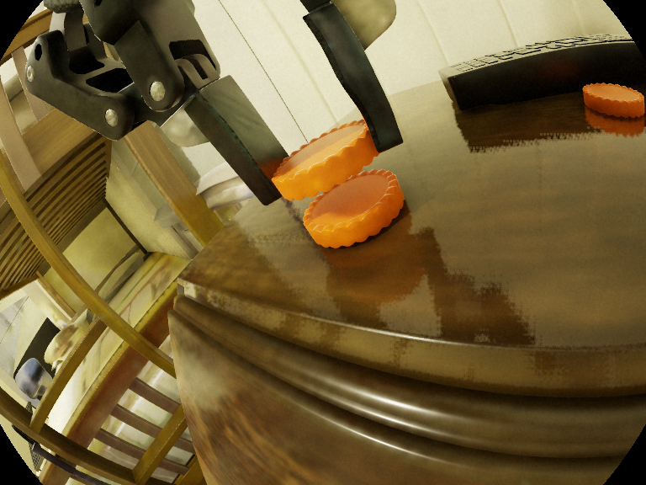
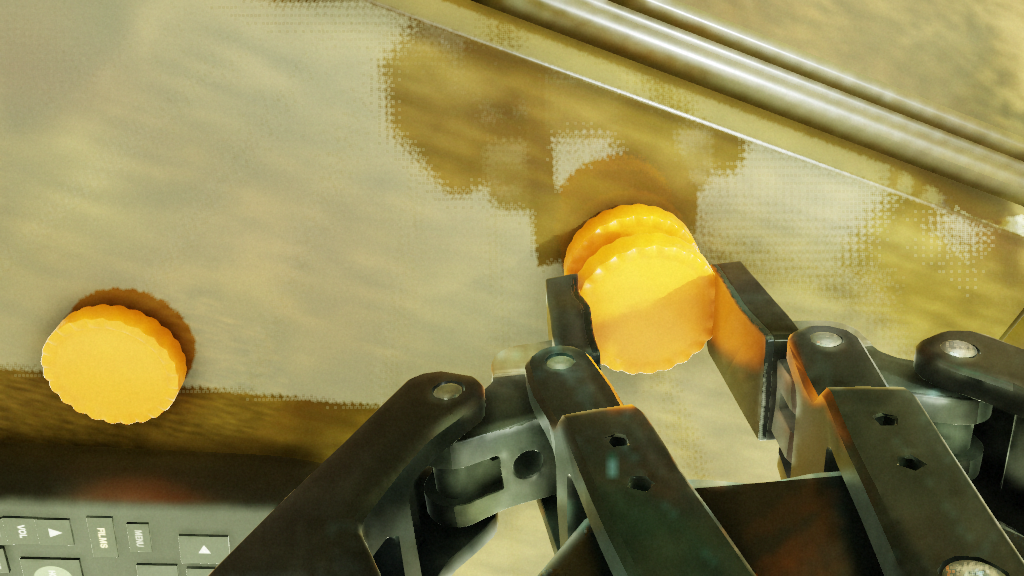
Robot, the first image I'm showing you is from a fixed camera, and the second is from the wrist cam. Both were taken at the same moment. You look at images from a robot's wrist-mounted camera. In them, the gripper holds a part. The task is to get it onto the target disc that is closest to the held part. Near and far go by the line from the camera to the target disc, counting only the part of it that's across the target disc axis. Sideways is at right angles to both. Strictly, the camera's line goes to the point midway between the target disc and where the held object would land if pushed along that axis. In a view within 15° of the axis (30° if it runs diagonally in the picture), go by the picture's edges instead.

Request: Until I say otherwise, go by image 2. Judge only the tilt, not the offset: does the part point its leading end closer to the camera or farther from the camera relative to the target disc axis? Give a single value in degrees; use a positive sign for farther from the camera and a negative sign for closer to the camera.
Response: 1.0
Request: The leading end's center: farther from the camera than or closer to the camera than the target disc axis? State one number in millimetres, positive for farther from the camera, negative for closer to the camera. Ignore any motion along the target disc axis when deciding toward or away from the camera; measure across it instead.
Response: -1.7
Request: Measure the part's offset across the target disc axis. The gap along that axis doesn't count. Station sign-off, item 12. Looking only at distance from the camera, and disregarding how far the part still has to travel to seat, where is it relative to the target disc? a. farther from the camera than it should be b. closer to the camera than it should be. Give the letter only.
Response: b
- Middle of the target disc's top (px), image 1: (347, 195)
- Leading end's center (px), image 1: (331, 166)
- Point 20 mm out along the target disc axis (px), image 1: (315, 138)
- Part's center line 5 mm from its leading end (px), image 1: (322, 151)
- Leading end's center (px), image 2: (642, 297)
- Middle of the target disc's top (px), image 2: (634, 278)
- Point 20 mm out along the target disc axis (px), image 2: (651, 325)
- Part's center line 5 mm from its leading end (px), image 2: (646, 309)
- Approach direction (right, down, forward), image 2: [-0.04, -0.51, 0.86]
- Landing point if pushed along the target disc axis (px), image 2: (633, 272)
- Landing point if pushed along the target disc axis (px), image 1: (348, 198)
